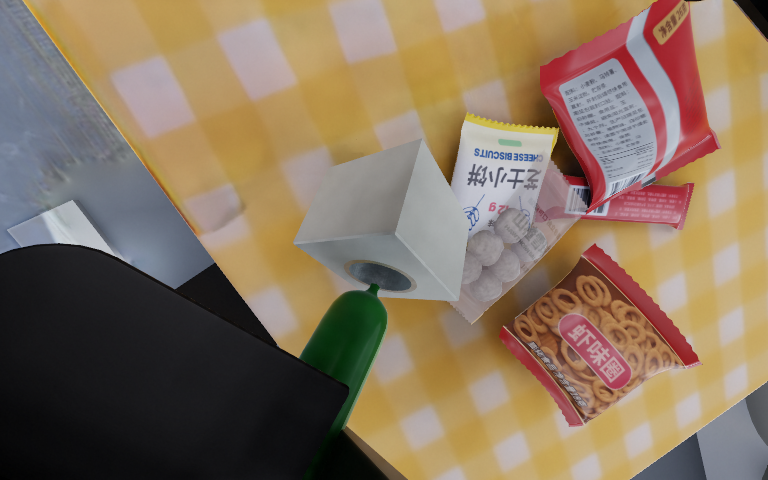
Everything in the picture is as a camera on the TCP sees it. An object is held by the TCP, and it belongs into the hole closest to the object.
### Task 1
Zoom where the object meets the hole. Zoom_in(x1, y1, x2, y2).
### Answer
zoom_in(240, 200, 460, 420)
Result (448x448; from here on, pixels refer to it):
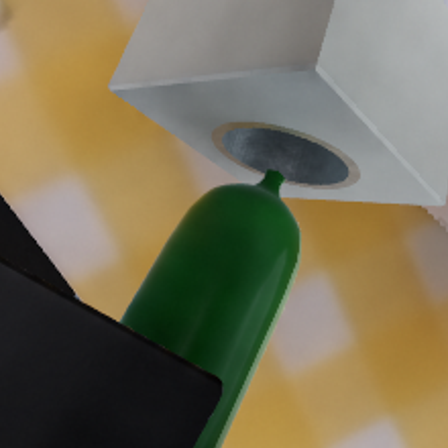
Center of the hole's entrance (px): (284, 158)
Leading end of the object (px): (278, 170)
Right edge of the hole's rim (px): (347, 176)
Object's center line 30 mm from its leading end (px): (191, 339)
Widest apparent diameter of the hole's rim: 131 px
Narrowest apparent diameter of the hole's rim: 46 px
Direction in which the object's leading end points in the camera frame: [0.42, -0.78, 0.47]
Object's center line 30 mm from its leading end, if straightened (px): (224, 353)
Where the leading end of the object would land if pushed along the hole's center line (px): (279, 164)

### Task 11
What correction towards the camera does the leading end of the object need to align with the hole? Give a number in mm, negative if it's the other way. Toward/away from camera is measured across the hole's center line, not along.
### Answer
3.8

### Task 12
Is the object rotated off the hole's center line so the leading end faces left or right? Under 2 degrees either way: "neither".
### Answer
Right
